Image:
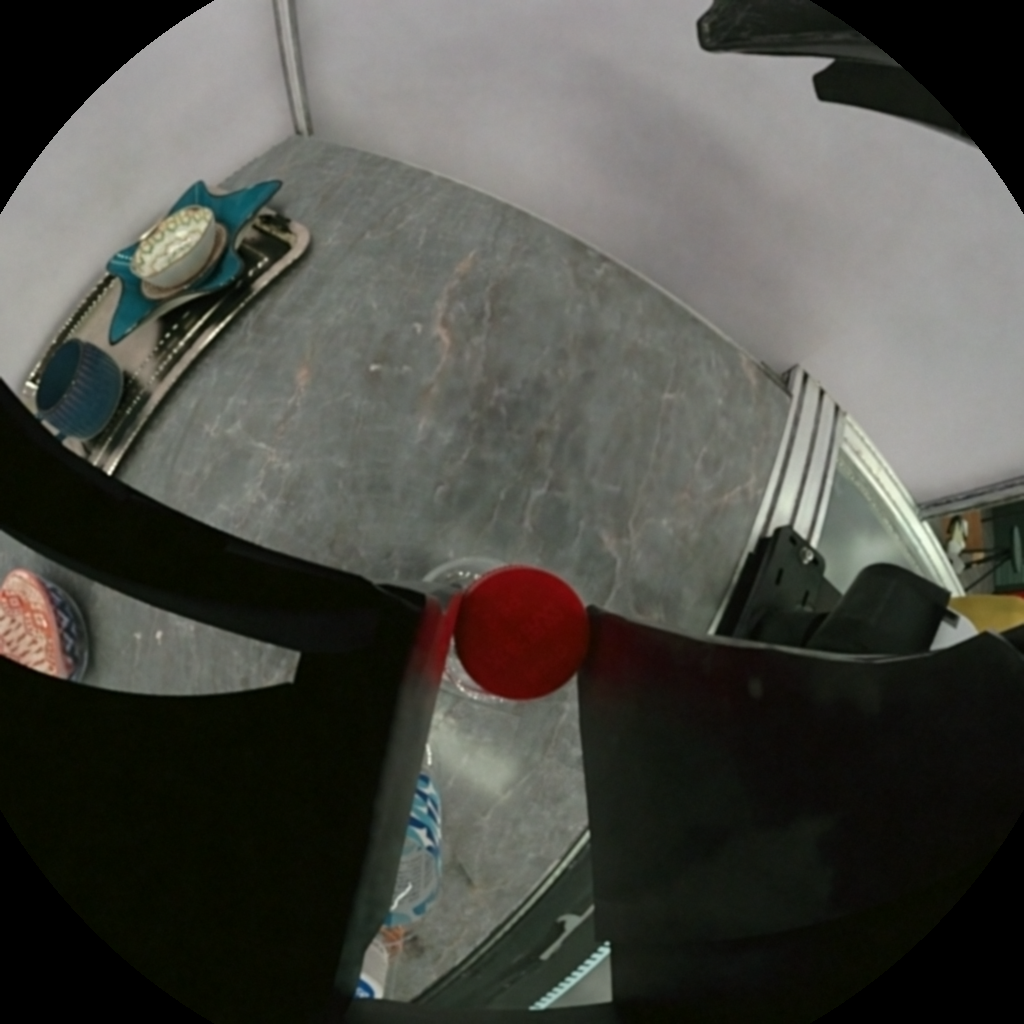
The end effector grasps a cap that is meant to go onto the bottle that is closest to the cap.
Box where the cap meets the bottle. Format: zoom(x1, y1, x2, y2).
zoom(410, 410, 720, 720)
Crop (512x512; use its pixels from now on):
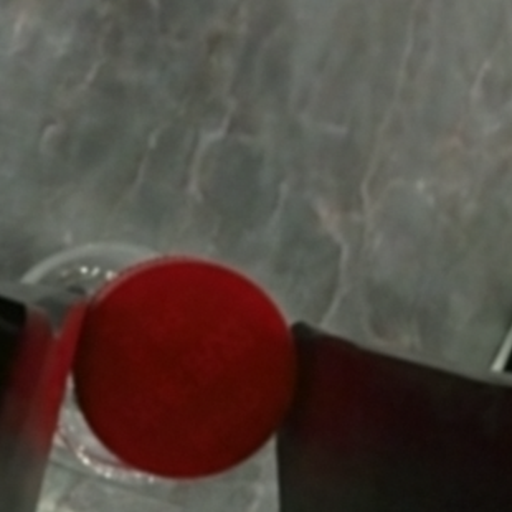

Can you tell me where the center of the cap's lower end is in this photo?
[177, 360]

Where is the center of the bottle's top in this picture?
[140, 406]

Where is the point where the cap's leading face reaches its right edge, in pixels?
[279, 357]

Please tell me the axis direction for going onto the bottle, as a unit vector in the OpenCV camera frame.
[-0.15, 0.17, 0.97]

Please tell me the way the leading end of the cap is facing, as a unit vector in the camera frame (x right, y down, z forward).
[-0.11, 0.12, 0.99]

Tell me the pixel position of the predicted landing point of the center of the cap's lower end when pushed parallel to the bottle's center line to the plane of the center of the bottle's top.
[167, 354]

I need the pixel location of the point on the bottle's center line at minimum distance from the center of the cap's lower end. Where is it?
[148, 416]

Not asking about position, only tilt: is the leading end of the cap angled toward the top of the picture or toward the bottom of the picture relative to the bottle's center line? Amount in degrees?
Up, 3 deg

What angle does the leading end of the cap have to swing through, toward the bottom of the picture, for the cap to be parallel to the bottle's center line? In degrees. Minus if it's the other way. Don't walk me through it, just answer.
3

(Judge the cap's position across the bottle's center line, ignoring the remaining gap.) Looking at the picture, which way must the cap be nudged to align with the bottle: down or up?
Down

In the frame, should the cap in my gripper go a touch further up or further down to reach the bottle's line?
down
